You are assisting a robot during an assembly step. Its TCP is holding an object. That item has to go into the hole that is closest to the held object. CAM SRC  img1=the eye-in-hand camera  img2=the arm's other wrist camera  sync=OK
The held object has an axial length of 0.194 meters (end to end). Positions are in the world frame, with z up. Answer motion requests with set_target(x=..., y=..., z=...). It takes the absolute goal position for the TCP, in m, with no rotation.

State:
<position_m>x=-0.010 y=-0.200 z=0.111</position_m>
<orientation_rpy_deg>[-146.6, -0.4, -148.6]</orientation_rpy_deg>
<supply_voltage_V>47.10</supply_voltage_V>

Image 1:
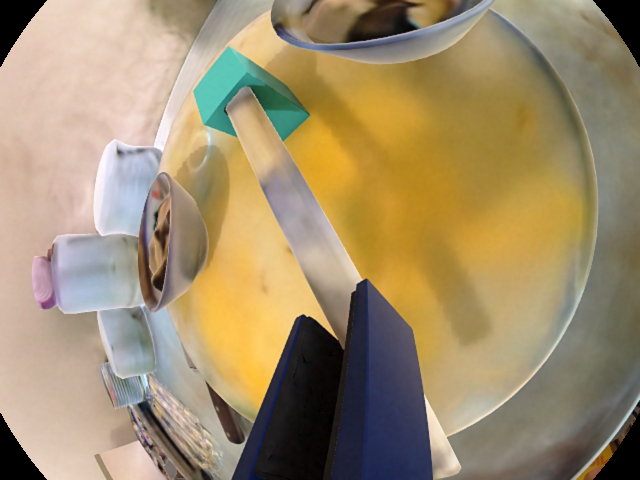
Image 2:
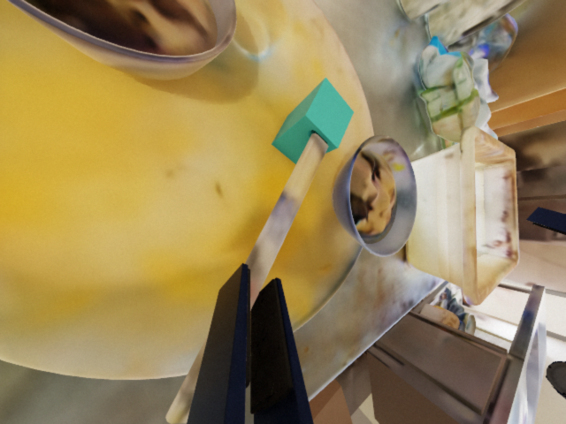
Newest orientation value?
[-146.6, -0.4, -148.6]

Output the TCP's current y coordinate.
-0.200 m
